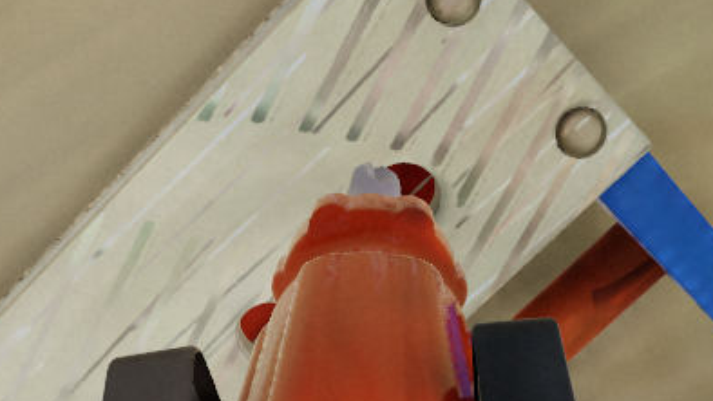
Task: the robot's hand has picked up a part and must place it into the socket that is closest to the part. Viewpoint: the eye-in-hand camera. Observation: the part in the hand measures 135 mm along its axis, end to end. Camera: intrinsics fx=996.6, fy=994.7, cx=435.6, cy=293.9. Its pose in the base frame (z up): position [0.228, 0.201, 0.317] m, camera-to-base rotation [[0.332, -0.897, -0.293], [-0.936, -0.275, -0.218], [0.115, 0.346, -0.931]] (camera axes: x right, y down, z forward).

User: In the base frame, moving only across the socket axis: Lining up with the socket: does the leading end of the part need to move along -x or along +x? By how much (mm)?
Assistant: -x, 5.3 mm
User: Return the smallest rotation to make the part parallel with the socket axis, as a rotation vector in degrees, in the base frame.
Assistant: [3, 2, 0]
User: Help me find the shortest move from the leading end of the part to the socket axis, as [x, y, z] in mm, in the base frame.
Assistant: [-5.3, -9.1, 0.0]
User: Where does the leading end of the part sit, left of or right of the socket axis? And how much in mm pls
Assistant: Left, 6.8 mm
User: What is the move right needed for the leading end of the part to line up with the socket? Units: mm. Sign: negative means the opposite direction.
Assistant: +6.8
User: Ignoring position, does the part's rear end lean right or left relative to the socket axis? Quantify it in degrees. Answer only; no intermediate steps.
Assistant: Left, 3.4°
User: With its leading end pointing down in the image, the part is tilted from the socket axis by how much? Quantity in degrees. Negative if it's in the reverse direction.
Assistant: -0.7
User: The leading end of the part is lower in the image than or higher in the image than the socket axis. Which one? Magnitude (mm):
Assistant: Higher, 8.0 mm
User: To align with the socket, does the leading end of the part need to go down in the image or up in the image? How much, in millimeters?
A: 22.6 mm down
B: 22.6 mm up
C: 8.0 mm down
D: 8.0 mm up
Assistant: C
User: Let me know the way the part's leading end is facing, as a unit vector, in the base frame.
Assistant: [0.03, -0.05, -1.00]
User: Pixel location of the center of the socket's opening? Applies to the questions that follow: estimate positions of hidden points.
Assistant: (403, 198)
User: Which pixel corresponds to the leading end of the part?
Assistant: (372, 174)
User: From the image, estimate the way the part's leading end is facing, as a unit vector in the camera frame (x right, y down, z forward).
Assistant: [-0.06, -0.36, 0.93]
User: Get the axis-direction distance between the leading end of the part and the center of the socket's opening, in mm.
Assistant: 12.1 mm
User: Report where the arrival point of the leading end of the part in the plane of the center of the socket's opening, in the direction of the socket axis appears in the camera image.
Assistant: (369, 160)
